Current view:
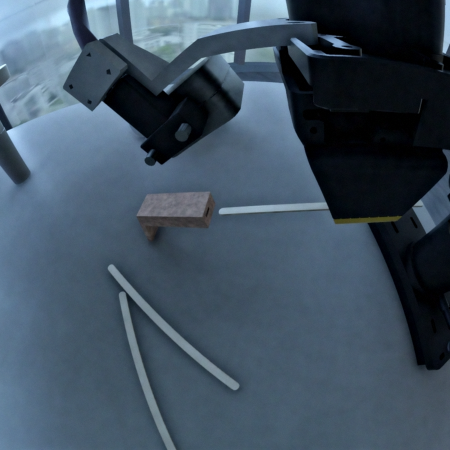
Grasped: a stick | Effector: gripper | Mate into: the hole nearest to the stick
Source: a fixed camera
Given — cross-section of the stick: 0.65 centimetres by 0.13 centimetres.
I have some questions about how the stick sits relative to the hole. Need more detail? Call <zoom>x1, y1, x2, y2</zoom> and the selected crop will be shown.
<zoom>180, 170, 280, 270</zoom>
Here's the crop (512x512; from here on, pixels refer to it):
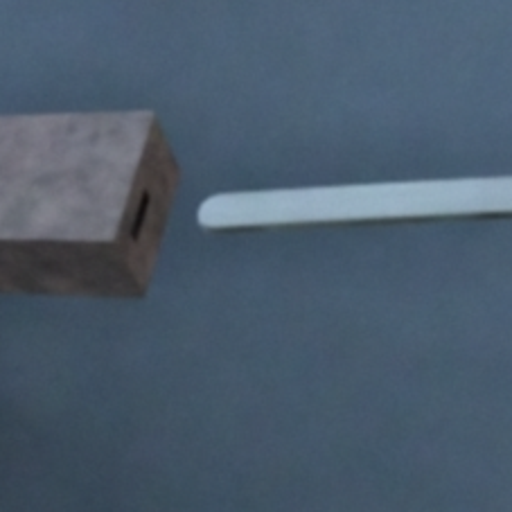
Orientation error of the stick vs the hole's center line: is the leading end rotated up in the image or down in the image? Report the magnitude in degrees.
Down, 4°
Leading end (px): x=199, y=214
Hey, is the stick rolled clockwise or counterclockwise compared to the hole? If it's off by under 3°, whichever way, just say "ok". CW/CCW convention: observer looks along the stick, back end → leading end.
Clockwise
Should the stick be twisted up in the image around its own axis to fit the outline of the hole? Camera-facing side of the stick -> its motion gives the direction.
No
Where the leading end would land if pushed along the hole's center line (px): x=139, y=214
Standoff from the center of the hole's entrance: 8.1 mm
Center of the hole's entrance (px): x=140, y=215
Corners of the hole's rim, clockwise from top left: x=144, y=187, x=150, y=198, x=136, y=244, x=130, y=233
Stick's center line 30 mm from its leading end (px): x=439, y=201
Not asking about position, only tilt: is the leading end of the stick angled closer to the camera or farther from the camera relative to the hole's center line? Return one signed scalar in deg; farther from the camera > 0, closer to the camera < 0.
-4
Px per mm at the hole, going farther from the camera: 3.1
